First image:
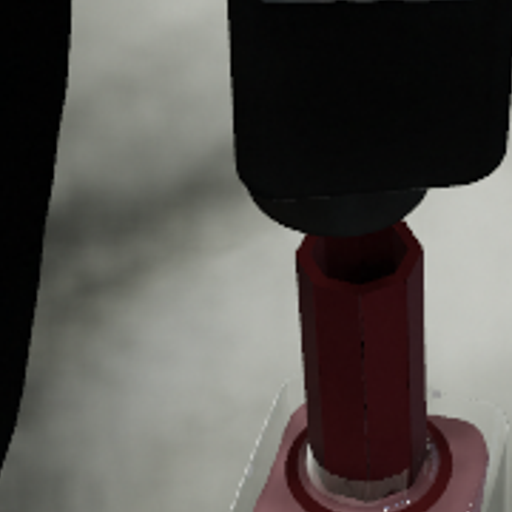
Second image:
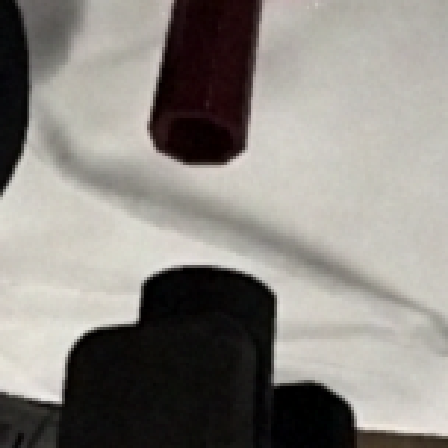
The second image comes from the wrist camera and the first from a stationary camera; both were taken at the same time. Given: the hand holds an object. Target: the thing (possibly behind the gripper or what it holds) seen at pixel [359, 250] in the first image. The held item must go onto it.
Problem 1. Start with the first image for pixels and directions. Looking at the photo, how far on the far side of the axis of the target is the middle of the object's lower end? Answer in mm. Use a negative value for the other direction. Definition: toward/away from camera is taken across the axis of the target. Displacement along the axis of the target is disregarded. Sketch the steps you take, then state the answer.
The first image: leading end at (339, 175), target at (359, 250)
The second image: leading end at (209, 295), target at (196, 139)
Let g be the gap along the axis, d the offset away from the first image's camera, and s the offset to the right in the first image
s ≈ -1.6 mm
In the first image it looks 6.9 mm out along the axis: 0.73 g + 0.68 d = 6.9
In the second image it looks 18.9 mm out along the axis: 0.82 g - 0.44 d - 0.36 s = 18.9
Solving: g = 17.6 mm, d = -8.8 mm
Final answer: -8.8

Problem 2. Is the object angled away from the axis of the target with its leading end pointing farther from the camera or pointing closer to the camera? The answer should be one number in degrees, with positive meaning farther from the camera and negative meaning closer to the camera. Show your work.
Leading end at (339, 175)
10 mm back along its center line: (336, 91)
If it were straight, that would be at (334, 89)
The difference has a component of 1.8 px closer to the camera
At about 7.06 px/mm, that's 1.8 / 7.06 = 0.3 mm
Its rear end leans asin(0.3 / 10) = 2° that way, so its leading end points farther from the camera
Final answer: 2

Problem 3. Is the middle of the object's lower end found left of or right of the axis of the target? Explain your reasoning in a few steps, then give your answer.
Leading end at (339, 175), target at (359, 250)
Gap along the axis ≈ 17.6 mm
Pushed straight on, it lands at (346, 313)
Its miss has a component of 15.9 px left
Scale that way ≈ 10.23 px/mm
Offset = 15.9 / 10.23 = 1.6 mm
Final answer: Left
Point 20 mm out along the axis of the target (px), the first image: (351, 94)
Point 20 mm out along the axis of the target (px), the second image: (175, 278)
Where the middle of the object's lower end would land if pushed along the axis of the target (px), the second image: (224, 177)

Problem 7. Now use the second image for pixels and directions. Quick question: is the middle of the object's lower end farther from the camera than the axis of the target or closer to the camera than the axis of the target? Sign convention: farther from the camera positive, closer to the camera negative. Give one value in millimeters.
7.9

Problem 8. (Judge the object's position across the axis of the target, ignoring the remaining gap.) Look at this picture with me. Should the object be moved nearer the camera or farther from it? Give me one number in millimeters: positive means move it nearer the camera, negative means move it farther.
+7.9 mm
